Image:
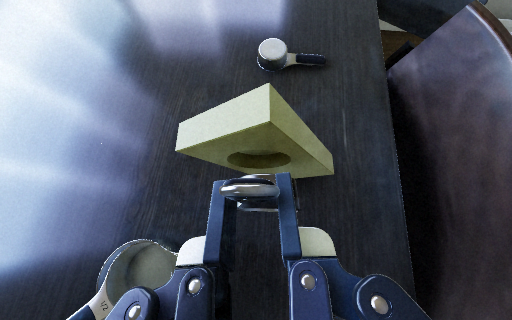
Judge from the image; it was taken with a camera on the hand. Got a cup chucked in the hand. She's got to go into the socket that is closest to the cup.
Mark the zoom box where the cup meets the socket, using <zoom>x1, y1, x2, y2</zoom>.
<zoom>190, 90, 360, 260</zoom>
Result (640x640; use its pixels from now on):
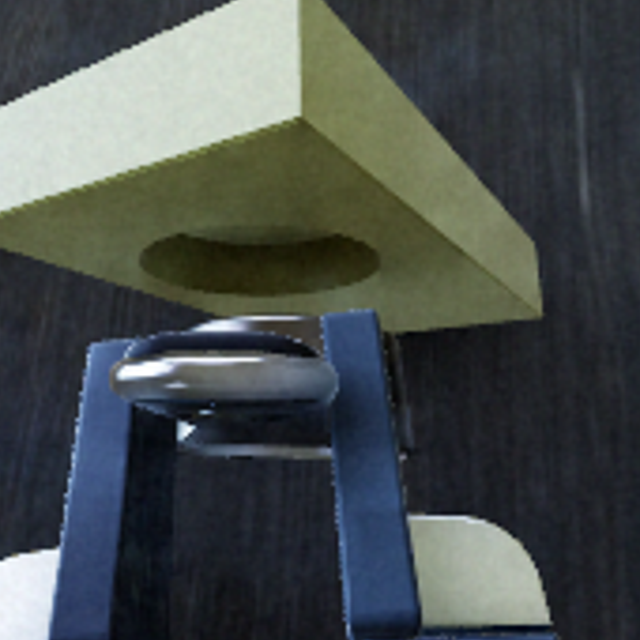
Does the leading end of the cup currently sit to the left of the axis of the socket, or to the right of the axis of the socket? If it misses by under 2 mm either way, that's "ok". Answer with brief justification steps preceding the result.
Leading end at [281, 339], socket at [259, 266]
Gap along the axis ≈ 20.0 mm
Pushed straight in, it lands at [281, 262]
Its miss has a component of 21.4 px to the right
Scale that way ≈ 3.83 px/mm
Offset = 21.4 / 3.83 = 5.6 mm
=> right
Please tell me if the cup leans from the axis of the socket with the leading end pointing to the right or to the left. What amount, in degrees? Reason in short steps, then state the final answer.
Leading end at [281, 339]
20 mm back along its center line: [280, 420]
If it were straight, that would be at [281, 420]
The difference has a component of 0.6 px to the left
At about 4.15 px/mm, that's 0.6 / 4.15 = 0.1 mm
Its tail end leans asin(0.1 / 20) = 0° that way
=> 0°
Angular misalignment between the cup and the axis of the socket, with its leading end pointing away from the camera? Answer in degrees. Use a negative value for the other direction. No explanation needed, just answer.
1
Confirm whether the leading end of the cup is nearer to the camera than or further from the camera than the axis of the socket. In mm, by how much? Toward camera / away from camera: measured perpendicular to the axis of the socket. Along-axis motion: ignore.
Hard to tell from this view: probably between 10.0 mm nearer and 5.0 mm further. A closer look or another angle would help.
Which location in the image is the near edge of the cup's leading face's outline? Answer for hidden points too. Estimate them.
[283, 311]
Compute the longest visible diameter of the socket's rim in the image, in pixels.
243
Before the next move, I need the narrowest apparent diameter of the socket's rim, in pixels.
71
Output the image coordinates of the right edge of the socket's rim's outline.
[380, 266]
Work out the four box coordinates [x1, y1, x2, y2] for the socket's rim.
[138, 225, 381, 296]
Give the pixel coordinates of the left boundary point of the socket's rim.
[140, 266]
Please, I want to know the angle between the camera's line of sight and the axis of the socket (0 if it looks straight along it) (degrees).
73
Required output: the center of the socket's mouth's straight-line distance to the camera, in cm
17.9 cm
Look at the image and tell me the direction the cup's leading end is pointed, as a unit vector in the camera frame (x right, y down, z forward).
[0.02, -0.95, 0.31]
